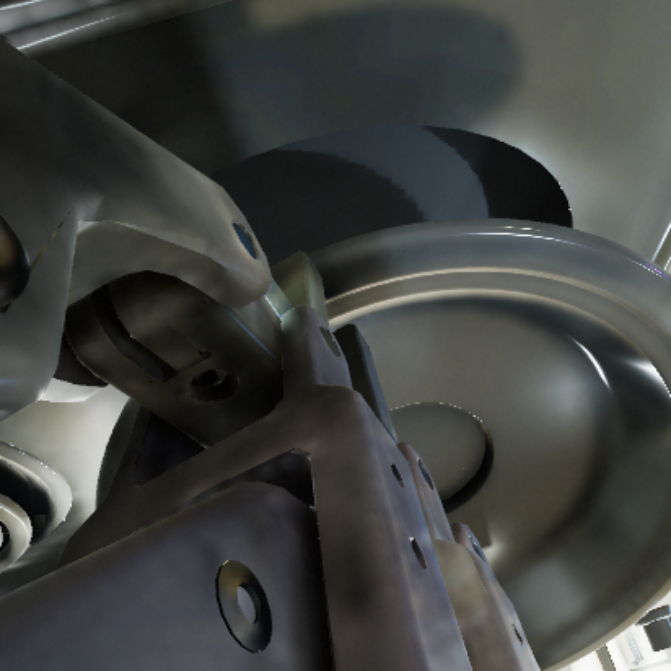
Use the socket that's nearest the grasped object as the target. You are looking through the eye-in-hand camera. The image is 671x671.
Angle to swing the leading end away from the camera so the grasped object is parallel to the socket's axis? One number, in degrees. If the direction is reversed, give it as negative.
-27
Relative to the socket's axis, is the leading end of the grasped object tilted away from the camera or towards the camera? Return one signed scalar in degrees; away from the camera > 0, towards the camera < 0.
27
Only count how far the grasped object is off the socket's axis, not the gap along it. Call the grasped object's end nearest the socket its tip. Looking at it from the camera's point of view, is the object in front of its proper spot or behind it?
behind
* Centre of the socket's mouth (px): [347, 319]
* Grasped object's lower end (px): [415, 456]
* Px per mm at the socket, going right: 2.8
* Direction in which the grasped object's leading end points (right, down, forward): [-0.16, -0.52, 0.84]
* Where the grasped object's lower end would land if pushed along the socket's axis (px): [374, 328]
